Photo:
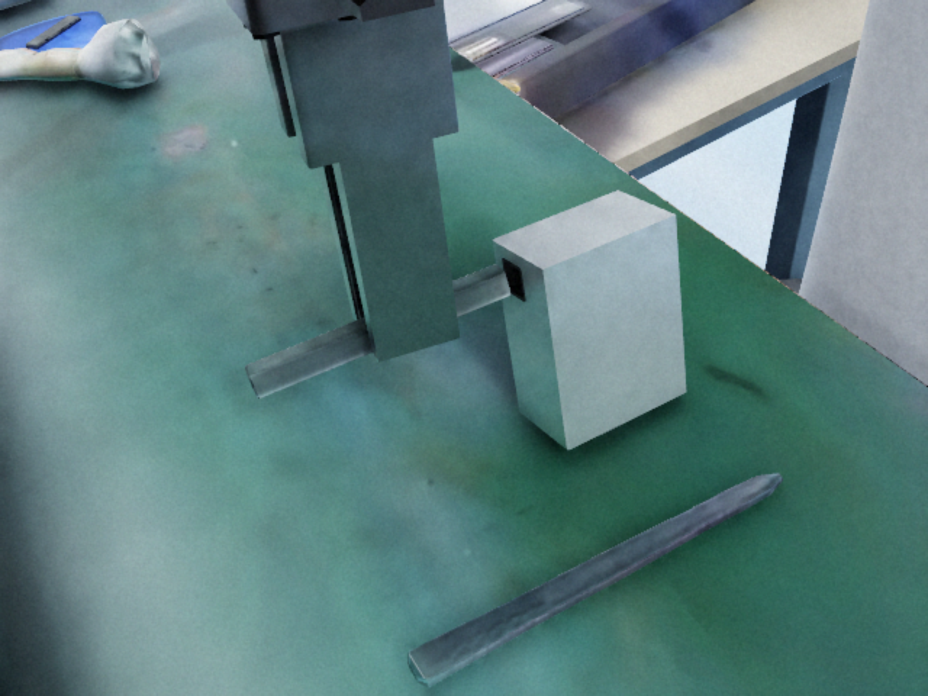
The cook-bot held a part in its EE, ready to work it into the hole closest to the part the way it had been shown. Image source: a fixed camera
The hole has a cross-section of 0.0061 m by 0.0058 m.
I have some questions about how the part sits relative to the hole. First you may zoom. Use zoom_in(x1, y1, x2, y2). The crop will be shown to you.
zoom_in(390, 220, 540, 370)
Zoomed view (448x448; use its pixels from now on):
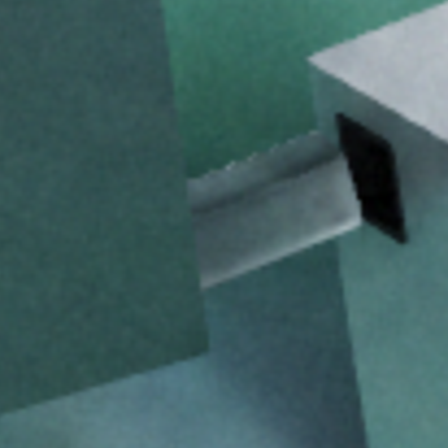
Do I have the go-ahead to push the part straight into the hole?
No. Swing the part's rear end 12° towards the camera, pivoting on its leading end. Shift the part 0.9 mm down in the image and 1.7 mm towards the camera. Then slide it straight in.
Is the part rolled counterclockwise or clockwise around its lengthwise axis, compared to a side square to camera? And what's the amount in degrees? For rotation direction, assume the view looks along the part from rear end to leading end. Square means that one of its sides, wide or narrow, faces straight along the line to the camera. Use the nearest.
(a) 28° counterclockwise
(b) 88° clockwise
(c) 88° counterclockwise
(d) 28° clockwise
d
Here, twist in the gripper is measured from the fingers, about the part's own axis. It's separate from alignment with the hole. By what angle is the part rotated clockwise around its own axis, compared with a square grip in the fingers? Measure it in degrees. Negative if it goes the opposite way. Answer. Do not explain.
-2
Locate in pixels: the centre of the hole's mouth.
(371, 178)
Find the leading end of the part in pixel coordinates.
(342, 176)
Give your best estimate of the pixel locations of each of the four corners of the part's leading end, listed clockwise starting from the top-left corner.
(318, 125), (346, 154), (366, 227), (338, 197)
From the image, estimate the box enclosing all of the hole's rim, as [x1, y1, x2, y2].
[341, 122, 401, 235]
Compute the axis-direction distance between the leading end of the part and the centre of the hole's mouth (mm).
1.1 mm
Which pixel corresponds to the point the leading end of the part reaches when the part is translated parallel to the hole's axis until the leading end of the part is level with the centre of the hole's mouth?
(356, 170)
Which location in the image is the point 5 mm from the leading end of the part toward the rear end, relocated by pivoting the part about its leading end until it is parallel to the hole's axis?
(276, 203)
